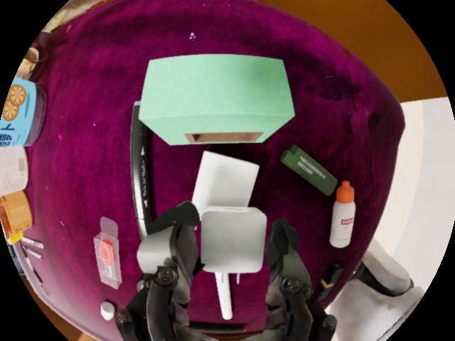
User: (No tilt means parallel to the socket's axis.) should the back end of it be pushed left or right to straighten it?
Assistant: right
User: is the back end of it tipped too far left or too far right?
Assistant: left
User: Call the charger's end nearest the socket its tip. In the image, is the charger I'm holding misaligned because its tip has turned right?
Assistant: Yes
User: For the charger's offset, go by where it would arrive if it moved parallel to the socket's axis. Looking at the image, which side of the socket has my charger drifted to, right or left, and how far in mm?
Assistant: Right, 5 mm
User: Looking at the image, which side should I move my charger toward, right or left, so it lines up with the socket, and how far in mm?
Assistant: Left, 5 mm
